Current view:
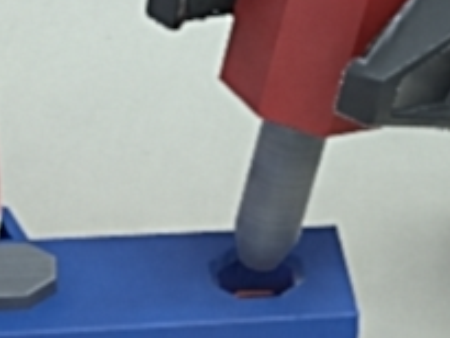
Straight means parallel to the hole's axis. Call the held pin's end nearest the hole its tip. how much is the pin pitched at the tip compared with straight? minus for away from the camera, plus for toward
-2°
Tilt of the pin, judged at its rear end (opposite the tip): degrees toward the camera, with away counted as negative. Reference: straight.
2°
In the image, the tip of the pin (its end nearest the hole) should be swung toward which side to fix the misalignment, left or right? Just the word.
right
